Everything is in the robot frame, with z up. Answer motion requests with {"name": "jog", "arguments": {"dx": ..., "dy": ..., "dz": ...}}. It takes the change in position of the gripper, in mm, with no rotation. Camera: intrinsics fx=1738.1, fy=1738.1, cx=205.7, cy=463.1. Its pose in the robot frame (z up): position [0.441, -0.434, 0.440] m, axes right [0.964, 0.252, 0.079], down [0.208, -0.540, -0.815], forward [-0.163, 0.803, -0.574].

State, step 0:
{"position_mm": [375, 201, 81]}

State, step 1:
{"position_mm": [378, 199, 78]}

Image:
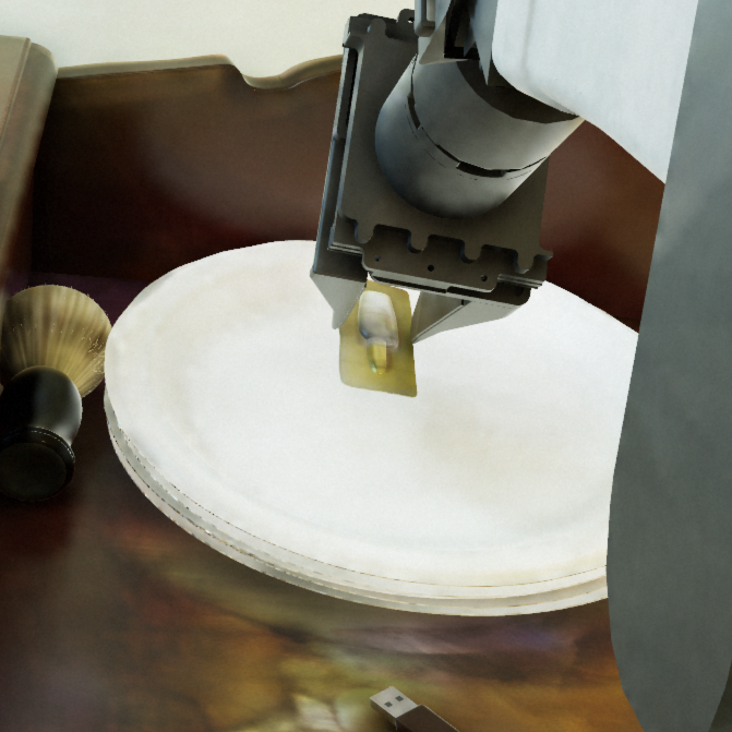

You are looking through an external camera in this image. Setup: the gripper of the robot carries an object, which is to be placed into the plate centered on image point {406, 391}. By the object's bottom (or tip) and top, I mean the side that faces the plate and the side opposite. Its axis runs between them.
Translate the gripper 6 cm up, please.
{"name": "jog", "arguments": {"dx": 0, "dy": 0, "dz": 60}}
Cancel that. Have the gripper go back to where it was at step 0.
{"name": "jog", "arguments": {"dx": -3, "dy": 2, "dz": 3}}
